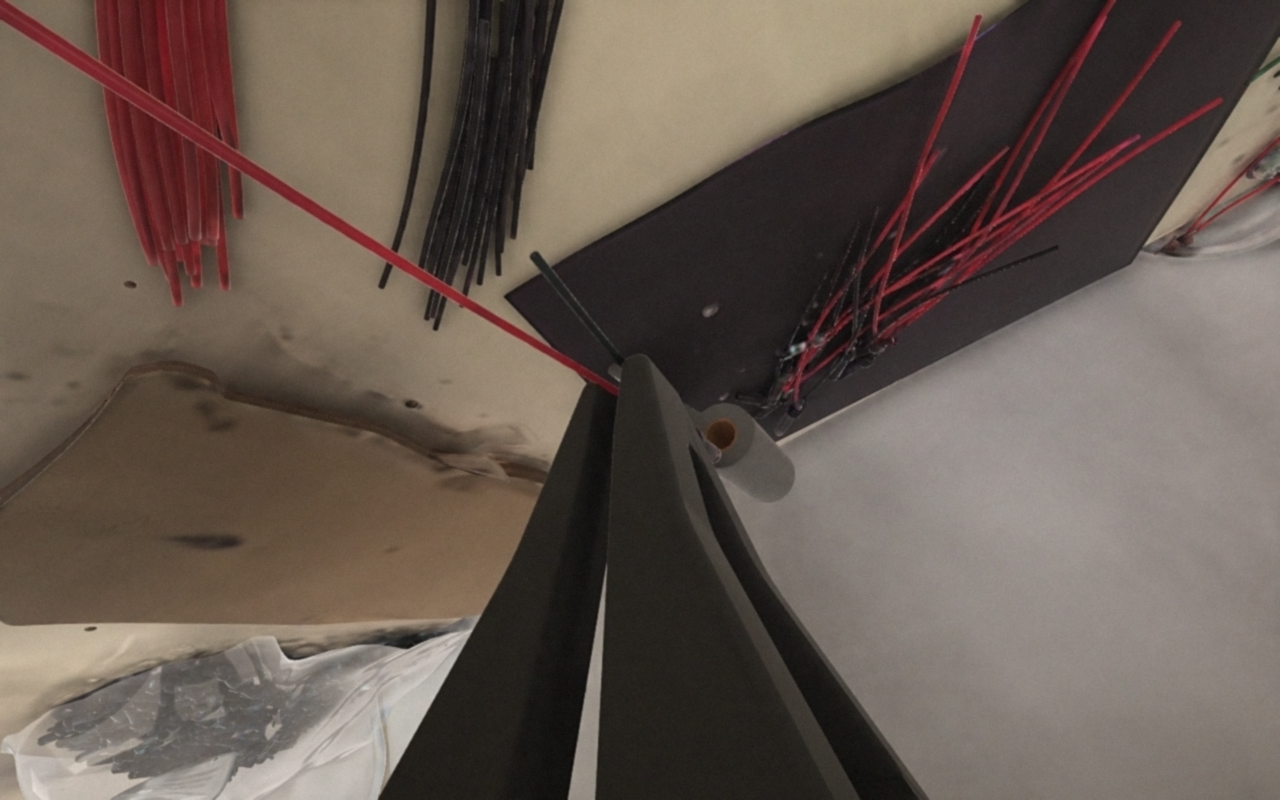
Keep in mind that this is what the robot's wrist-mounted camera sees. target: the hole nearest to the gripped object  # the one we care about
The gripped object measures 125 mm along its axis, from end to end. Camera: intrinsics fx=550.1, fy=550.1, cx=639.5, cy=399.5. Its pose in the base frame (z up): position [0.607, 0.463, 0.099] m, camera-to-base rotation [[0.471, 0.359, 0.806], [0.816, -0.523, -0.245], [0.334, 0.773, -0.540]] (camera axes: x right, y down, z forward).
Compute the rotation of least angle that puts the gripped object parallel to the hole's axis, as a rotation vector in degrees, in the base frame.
[0, -1, -2]
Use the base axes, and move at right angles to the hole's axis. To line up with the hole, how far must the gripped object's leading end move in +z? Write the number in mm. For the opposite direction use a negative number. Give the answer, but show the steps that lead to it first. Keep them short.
Move right ≈ -2.2 mm, along [0.00, 0.93, 0.38]
Move down in the image ≈ -9.0 mm, along [0.00, -0.38, 0.93]
z: -2.2 × 0.38 + -9.0 × 0.93 = -9.2 mm
=> -9.2
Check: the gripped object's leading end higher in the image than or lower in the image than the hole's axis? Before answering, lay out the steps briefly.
Leading end at (714, 456), hole at (720, 435)
Gap along the axis ≈ 11.2 mm
Pushed straight in, it lands at (731, 469)
Its miss has a component of 35.7 px down in the image
Scale that way ≈ 3.97 px/mm
Offset = 35.7 / 3.97 = 9.0 mm
=> lower
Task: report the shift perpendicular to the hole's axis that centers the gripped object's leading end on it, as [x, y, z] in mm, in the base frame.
[0.0, 1.4, -9.2]
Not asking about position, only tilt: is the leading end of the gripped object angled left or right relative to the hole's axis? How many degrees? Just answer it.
right, 1°
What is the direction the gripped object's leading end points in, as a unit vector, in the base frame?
[1.00, 0.03, -0.01]
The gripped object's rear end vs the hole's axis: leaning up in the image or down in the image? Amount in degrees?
down, 1°
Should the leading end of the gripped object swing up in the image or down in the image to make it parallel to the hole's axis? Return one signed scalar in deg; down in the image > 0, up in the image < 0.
1
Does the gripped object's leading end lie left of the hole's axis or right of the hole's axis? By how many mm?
right, 2.2 mm
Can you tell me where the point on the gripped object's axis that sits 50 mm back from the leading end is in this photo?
(584, 369)
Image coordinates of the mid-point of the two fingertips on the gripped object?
(630, 386)
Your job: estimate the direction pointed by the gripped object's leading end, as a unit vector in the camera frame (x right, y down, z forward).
[0.49, 0.34, 0.80]
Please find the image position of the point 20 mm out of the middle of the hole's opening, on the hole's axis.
(687, 406)
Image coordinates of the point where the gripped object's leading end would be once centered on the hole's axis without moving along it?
(703, 419)
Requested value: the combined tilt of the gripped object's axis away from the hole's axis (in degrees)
2°
